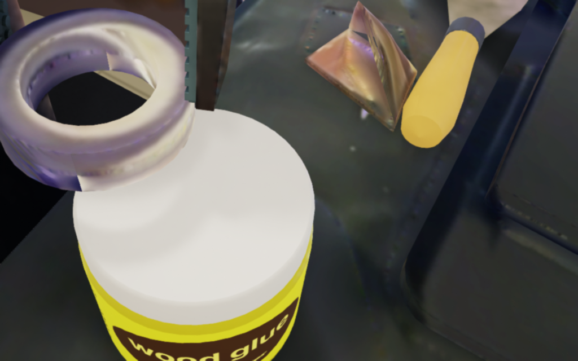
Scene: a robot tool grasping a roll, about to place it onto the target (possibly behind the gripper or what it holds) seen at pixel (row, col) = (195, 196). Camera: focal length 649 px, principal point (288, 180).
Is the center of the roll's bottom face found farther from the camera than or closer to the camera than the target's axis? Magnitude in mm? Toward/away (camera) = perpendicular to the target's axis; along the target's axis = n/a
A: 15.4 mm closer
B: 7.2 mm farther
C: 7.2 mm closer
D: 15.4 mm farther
D

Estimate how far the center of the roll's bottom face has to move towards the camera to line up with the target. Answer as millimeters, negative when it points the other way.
15.4

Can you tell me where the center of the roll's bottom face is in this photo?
(99, 115)

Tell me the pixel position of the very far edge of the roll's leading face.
(92, 50)

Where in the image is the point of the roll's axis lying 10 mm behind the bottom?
(94, 91)

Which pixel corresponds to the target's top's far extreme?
(178, 106)

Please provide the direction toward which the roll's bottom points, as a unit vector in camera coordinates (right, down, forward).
[-0.09, 0.58, 0.81]

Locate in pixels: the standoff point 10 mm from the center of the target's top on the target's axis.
(194, 176)

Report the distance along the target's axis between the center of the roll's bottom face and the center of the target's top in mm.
25.3 mm

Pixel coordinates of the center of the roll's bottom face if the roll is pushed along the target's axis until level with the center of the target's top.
(112, 167)
